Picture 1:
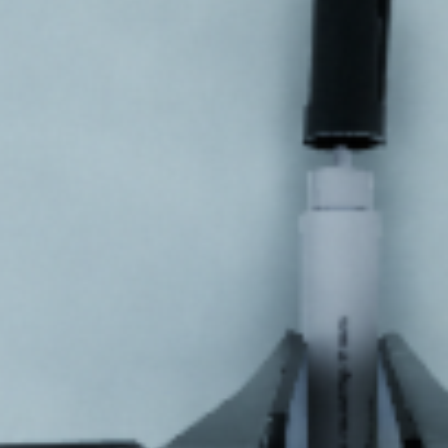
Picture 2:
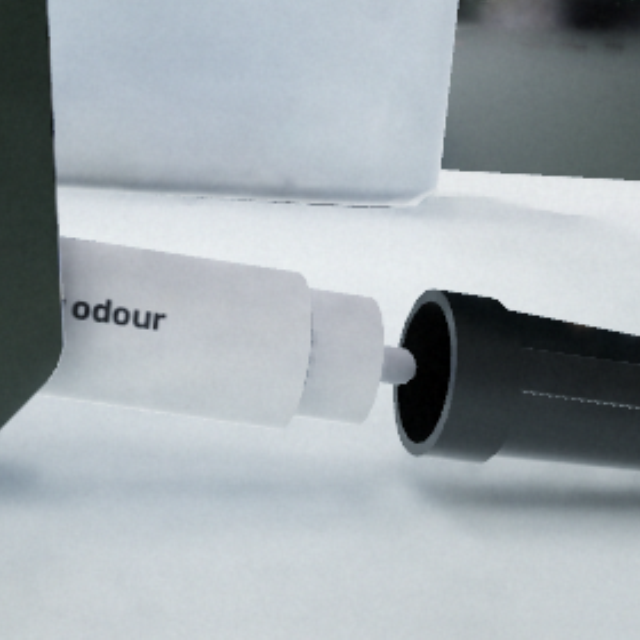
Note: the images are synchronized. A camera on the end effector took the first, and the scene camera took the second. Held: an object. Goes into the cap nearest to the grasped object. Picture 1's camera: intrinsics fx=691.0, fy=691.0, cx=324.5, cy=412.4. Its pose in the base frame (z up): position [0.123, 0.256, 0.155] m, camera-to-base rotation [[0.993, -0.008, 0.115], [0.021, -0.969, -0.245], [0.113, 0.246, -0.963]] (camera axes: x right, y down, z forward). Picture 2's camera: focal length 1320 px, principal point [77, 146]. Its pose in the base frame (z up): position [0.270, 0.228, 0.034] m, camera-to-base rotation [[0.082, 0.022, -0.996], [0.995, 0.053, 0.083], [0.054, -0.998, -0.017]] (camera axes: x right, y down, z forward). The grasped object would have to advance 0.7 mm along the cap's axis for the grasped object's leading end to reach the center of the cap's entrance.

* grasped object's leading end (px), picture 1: [342, 146]

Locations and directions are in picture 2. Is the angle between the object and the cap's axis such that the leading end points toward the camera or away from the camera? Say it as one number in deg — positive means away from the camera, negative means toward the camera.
1
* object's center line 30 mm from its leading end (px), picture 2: [119, 325]
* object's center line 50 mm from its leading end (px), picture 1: [342, 398]
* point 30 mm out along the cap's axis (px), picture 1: [342, 297]
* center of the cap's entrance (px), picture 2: [423, 371]
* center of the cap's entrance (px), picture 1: [344, 143]
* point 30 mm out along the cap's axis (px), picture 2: [126, 326]
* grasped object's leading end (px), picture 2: [415, 368]

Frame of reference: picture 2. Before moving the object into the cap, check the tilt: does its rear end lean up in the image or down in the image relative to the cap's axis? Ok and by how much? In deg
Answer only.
0°
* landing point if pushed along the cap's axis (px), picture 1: [342, 142]
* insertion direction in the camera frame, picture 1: [0.01, -0.99, -0.14]
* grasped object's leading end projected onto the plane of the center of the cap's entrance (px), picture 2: [421, 369]
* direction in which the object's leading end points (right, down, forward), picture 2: [0.98, 0.16, 0.10]

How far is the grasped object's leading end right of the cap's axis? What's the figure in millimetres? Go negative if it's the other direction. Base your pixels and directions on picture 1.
-0.5

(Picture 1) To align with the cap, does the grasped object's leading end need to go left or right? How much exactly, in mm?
right, 0.5 mm
